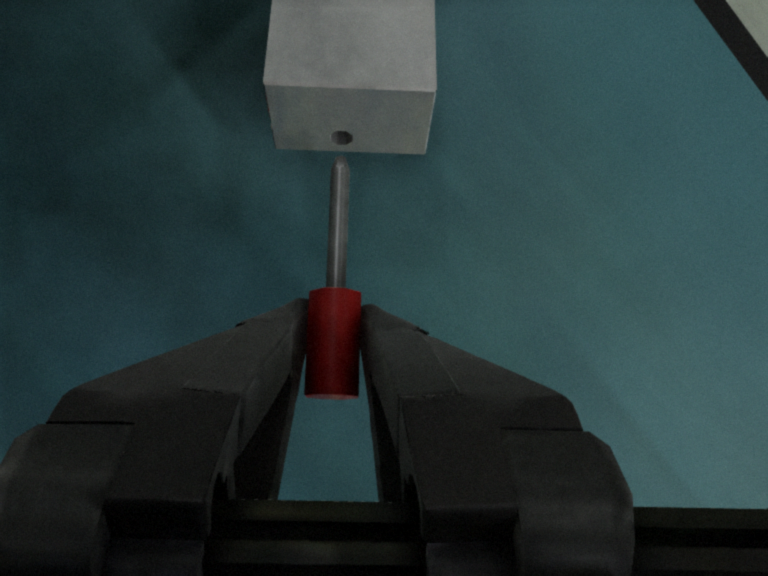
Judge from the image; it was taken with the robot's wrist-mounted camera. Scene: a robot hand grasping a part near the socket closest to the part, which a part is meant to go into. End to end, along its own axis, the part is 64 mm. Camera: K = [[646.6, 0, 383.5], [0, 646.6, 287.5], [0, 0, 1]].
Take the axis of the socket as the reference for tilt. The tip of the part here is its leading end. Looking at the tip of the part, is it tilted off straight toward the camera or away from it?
Toward
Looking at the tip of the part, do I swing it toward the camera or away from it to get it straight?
Away
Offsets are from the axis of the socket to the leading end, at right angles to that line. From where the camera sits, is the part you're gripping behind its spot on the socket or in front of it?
In front
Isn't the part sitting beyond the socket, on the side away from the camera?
No
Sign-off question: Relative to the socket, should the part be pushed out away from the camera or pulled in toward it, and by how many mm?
Out away from the camera, 6.9 mm
